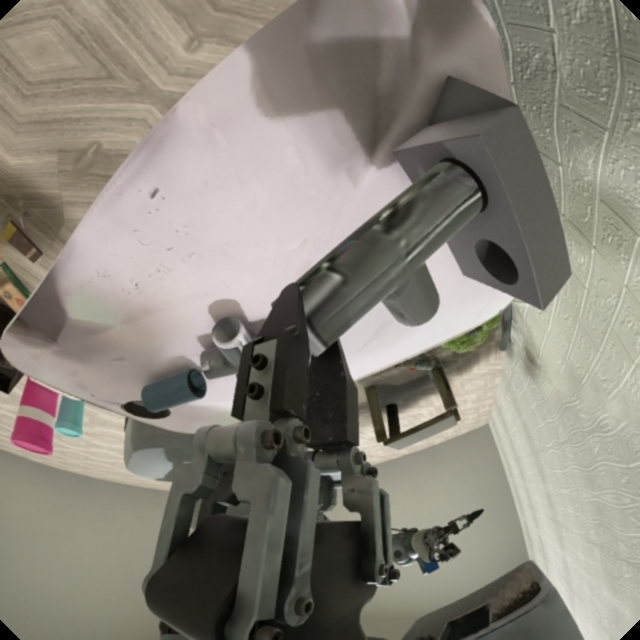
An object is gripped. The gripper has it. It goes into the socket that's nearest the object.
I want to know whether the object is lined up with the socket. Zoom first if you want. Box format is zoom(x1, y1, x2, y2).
zoom(230, 120, 540, 430)
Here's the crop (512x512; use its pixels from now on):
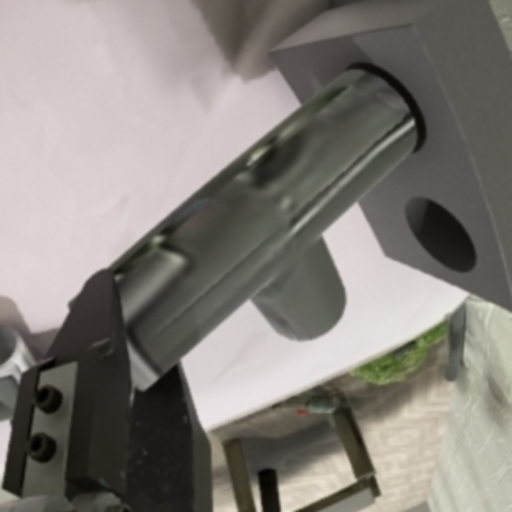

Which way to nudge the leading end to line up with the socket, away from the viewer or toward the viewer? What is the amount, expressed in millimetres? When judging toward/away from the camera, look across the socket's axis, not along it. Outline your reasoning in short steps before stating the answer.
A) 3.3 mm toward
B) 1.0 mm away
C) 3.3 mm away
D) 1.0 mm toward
Leading end at [376, 112], socket at [382, 108]
Gap along the axis ≈ 0.4 mm
Pushed straight in, it lands at [377, 111]
Its miss has a component of 5.6 px away from the viewer
Scale that way ≈ 1.72 px/mm
Offset = 5.6 / 1.72 = 3.3 mm
Final answer: A

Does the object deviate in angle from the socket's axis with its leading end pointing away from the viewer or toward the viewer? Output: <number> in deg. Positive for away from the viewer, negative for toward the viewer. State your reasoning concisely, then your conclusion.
If it were straight, the object would be seen about 57° from end-on
It's seen about 56° from end-on
Its back end leans 57 - 56 = 1° toward the viewer, so its leading end points away from the viewer
Final answer: +1

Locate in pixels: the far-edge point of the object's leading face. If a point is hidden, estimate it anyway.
[357, 129]

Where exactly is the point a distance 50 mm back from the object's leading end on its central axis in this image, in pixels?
[261, 210]

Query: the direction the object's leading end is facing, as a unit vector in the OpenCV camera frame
[0.75, -0.66, -0.03]

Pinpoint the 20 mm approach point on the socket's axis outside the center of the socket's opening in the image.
[340, 145]
